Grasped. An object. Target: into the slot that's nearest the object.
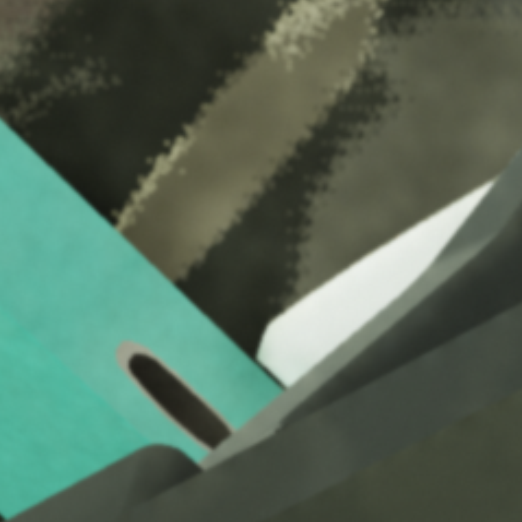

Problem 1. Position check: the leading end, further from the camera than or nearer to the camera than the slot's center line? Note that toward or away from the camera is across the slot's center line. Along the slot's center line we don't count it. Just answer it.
further
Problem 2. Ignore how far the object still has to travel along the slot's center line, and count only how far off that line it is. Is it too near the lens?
No
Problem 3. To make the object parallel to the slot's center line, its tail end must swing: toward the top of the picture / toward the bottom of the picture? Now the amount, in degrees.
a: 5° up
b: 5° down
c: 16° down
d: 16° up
c
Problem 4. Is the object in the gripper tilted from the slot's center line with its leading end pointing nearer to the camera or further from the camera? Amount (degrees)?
14° nearer
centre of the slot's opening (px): (183, 405)
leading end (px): (275, 375)
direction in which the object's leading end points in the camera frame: [-0.79, 0.48, 0.38]
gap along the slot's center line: 3 mm
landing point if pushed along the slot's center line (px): (258, 378)
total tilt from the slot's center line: 21°
